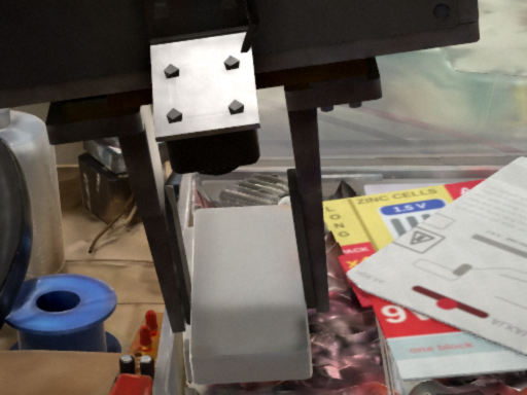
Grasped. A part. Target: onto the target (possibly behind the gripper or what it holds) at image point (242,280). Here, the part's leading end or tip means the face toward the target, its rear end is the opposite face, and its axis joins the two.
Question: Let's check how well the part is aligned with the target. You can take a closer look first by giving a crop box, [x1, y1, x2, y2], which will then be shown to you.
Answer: [160, 125, 430, 395]
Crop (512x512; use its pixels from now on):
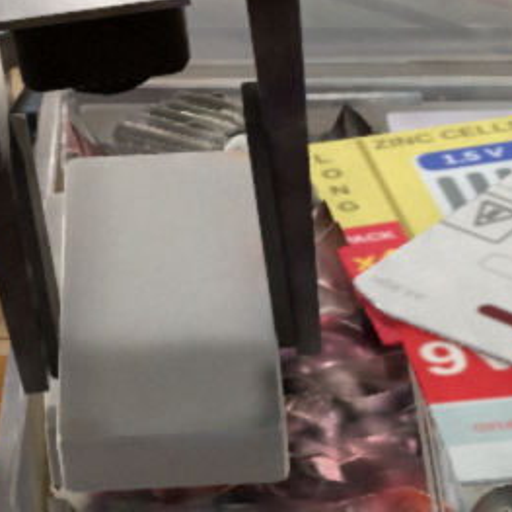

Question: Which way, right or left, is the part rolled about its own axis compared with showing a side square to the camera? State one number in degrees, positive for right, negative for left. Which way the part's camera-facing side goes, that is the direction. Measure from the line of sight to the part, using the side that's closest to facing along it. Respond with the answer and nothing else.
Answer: -1

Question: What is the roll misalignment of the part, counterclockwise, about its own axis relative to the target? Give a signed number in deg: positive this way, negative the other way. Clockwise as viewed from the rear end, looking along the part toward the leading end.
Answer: -1

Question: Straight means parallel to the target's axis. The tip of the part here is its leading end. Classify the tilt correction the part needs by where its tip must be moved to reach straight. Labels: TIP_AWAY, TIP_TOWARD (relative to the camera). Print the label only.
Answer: TIP_TOWARD

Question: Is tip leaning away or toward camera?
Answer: away

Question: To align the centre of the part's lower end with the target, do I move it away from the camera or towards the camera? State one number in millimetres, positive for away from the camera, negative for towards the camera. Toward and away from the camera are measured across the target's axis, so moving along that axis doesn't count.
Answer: 30.1

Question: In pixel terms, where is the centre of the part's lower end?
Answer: (172, 333)

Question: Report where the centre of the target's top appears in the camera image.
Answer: (157, 293)

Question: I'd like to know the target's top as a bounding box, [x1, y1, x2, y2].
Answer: [38, 177, 290, 428]

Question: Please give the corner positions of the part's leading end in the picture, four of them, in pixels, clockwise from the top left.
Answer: (70, 204), (266, 195), (289, 483), (62, 492)

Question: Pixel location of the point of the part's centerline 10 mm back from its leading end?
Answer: (169, 283)

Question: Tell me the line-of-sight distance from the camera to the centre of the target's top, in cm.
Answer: 52.7 cm

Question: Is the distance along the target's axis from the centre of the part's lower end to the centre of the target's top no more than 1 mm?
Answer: No

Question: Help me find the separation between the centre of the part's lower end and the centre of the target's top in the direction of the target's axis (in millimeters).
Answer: 9.7 mm

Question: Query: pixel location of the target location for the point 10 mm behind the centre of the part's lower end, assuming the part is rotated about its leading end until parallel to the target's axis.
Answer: (169, 281)
